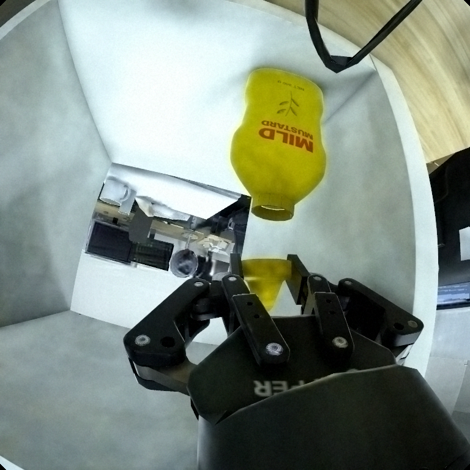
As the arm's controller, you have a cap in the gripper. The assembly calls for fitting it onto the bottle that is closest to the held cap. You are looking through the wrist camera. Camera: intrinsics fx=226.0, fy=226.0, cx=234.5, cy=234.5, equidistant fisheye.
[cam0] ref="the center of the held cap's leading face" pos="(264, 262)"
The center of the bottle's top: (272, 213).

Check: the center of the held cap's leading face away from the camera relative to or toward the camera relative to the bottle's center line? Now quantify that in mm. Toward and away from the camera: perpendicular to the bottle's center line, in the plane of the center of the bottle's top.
away, 3 mm
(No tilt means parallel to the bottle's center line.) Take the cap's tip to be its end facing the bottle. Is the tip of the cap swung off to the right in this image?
No.
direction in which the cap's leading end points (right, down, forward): [0.02, -0.97, 0.26]
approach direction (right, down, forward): [0.17, -0.95, 0.24]
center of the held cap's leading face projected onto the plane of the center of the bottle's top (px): (271, 215)
